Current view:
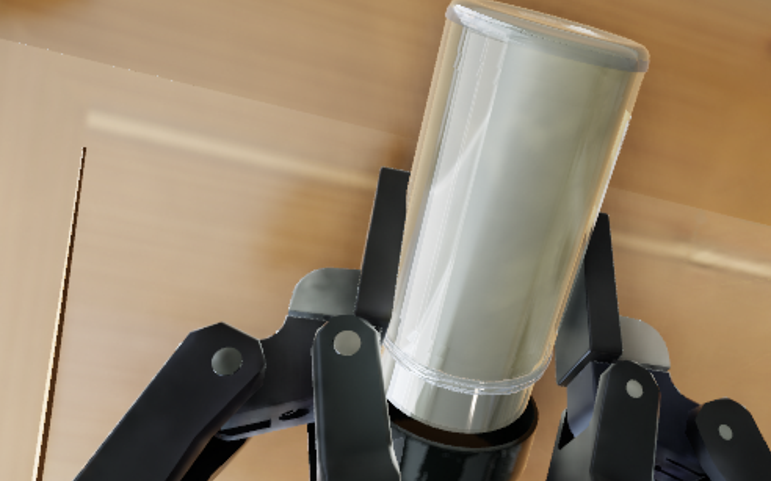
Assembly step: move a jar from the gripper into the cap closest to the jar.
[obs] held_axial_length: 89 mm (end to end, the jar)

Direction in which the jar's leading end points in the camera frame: [-0.25, 0.92, 0.30]
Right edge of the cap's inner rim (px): (534,413)

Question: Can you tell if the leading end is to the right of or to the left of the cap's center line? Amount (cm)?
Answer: Left, 0.09 cm

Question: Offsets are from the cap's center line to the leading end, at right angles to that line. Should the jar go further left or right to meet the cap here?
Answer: right
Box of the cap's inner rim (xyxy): [367, 349, 534, 448]
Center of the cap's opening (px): (452,392)
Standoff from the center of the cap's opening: 0.47 cm

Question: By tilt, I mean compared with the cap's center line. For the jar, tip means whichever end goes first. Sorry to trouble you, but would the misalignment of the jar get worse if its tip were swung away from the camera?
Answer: Yes
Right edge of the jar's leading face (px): (529,395)
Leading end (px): (452,374)

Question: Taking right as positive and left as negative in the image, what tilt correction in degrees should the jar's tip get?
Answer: 2°

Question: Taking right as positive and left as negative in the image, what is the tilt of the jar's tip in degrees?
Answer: -2°
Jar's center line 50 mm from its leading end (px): (504,192)
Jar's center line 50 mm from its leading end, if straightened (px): (499,183)
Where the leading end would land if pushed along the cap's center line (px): (448,391)
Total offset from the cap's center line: 0.10 cm
